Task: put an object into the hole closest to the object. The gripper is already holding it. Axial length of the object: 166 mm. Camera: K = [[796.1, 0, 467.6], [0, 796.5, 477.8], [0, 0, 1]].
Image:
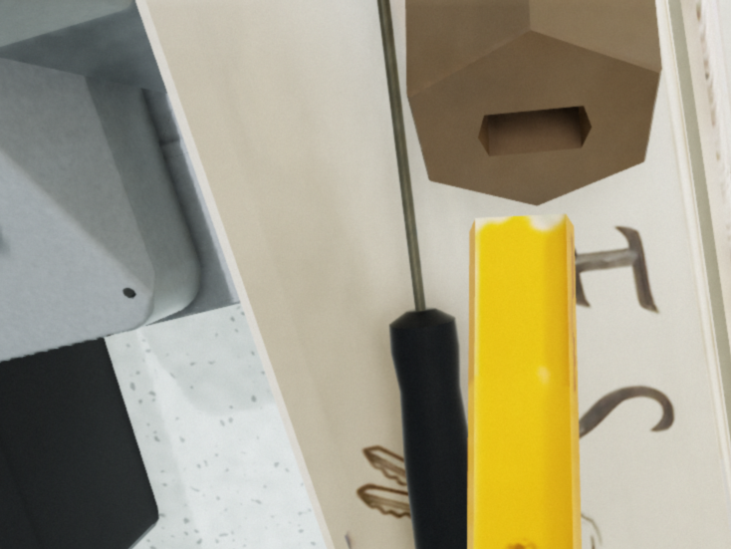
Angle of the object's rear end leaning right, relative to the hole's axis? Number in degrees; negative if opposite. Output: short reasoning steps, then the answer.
Leading end at [521, 229]
30 mm back along its center line: [522, 405]
If it were straight, that would be at [530, 404]
The difference has a component of 7.3 px left
At about 6.51 px/mm, that's 7.3 / 6.51 = 1.1 mm
Its rear end leans asin(1.1 / 30) = 2° that way, so its leading end points right
=> -2

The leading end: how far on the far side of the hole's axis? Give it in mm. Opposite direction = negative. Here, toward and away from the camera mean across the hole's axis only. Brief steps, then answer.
Leading end at [521, 229], hole at [534, 132]
Gap along the axis ≈ 25.6 mm
Pushed straight in, it lands at [514, 93]
Its miss has a component of 40.7 px closer to the camera
Scale that way ≈ 3.8 px/mm
Offset = 40.7 / 3.8 = 10.7 mm
=> -10.7

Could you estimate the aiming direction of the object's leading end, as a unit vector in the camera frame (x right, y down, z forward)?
[0.01, -0.98, 0.21]
